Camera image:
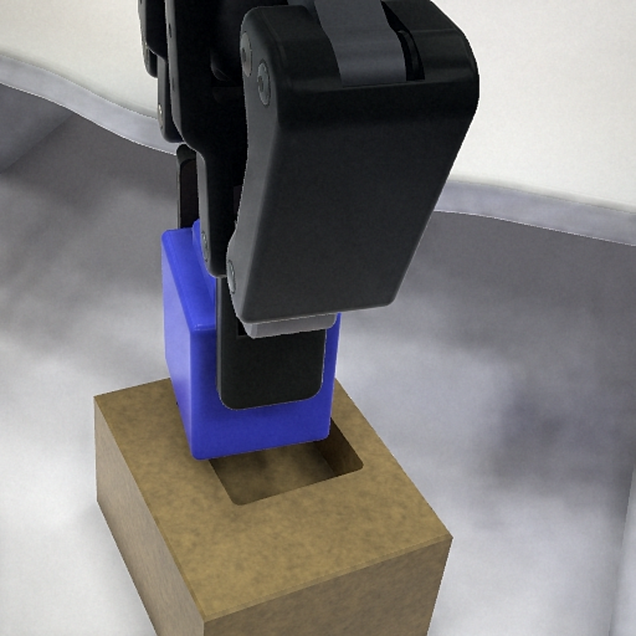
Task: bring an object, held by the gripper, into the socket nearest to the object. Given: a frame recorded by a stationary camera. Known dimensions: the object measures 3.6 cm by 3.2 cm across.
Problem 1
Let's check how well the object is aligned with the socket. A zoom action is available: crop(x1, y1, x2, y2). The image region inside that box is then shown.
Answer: crop(40, 220, 420, 600)
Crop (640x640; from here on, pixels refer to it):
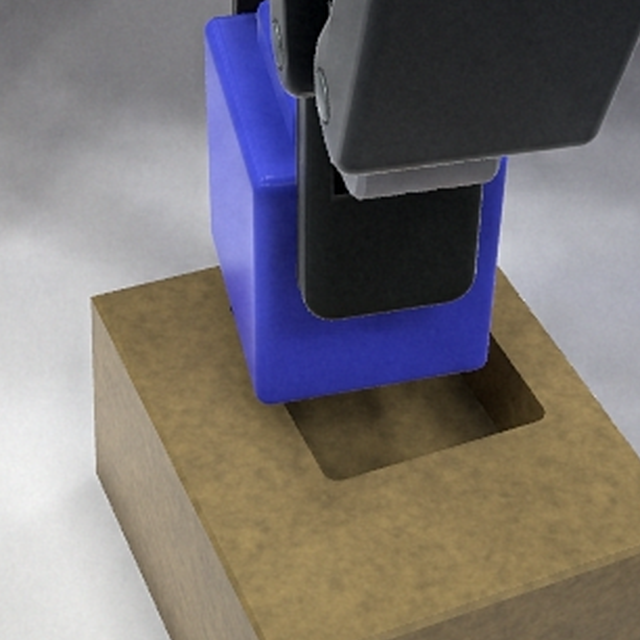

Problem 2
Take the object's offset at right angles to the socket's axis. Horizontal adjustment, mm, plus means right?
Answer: 6.3 mm

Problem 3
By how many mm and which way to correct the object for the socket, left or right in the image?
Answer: 6.3 mm right

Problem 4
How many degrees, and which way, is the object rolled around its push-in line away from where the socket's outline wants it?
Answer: 10° clockwise.

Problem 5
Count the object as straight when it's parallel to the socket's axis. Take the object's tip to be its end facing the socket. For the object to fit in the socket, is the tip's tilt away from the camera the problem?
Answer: Yes

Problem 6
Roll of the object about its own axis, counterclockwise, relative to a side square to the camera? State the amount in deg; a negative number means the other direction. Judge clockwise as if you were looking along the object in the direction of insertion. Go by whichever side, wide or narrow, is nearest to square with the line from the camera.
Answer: +15

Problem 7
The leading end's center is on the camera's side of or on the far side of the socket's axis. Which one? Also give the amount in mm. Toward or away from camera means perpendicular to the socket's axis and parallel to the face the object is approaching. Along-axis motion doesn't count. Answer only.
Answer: far side, 7.7 mm

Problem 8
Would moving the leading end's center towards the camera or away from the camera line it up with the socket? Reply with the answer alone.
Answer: towards

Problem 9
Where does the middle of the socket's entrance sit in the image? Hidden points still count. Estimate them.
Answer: (384, 358)

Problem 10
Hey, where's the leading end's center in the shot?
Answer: (344, 300)

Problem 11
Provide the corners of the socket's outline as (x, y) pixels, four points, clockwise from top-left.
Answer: (226, 302), (432, 250), (550, 417), (329, 484)

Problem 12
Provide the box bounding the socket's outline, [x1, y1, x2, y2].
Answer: [226, 250, 550, 484]

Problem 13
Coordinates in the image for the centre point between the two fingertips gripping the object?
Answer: (345, 203)

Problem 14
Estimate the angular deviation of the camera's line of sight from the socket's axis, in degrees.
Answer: 46 degrees

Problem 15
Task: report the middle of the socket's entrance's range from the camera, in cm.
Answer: 26.0 cm

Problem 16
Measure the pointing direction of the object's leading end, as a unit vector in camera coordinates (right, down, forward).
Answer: [-0.07, 0.76, 0.65]

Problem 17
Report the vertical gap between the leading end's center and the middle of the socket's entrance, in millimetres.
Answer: 3.1 mm

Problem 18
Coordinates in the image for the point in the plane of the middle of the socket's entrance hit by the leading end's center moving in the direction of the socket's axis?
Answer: (343, 316)

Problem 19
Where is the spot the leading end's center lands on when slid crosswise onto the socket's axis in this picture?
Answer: (386, 342)

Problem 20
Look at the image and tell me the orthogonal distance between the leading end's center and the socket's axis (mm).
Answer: 10.0 mm
